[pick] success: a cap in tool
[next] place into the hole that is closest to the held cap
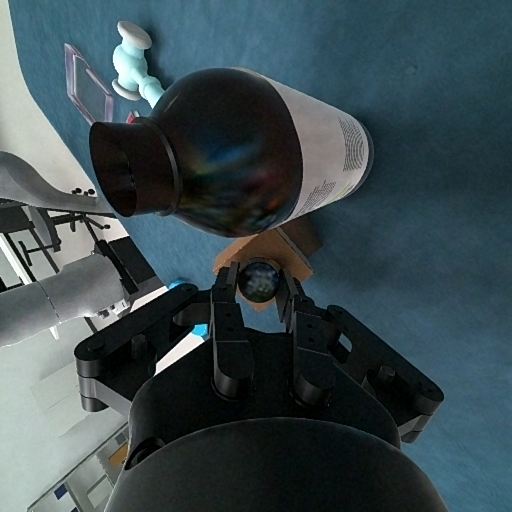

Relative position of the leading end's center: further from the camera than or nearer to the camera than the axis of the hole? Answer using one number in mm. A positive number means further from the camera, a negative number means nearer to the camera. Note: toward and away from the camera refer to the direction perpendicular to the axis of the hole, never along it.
-6

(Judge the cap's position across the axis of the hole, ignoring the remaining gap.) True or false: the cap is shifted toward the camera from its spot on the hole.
True
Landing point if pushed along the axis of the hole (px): (257, 272)
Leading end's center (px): (258, 276)
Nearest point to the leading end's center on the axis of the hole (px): (263, 281)

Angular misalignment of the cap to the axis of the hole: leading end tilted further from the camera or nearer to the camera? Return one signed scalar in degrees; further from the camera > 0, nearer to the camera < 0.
+15

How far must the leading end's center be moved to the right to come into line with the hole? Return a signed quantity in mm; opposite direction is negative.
+4

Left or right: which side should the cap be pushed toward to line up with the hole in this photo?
right
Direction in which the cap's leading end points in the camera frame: [-0.03, -0.19, 0.98]
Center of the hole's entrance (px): (262, 277)
